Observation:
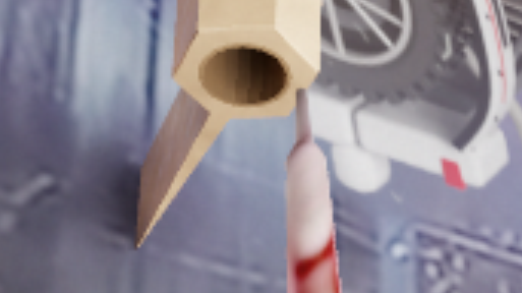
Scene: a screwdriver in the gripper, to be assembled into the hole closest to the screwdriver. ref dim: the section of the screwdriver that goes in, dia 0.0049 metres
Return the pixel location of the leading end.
(301, 90)
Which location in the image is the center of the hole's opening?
(245, 76)
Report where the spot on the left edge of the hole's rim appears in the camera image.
(203, 74)
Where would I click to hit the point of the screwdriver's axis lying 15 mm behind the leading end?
(307, 185)
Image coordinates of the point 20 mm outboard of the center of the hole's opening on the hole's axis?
(238, 211)
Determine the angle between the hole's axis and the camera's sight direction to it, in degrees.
50
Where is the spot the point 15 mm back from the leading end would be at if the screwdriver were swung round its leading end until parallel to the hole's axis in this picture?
(298, 191)
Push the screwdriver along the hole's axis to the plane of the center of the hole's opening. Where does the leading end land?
(301, 76)
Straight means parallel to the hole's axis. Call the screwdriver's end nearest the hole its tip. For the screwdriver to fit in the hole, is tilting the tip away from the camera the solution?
No
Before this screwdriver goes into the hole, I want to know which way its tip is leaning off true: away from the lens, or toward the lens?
Away from the lens
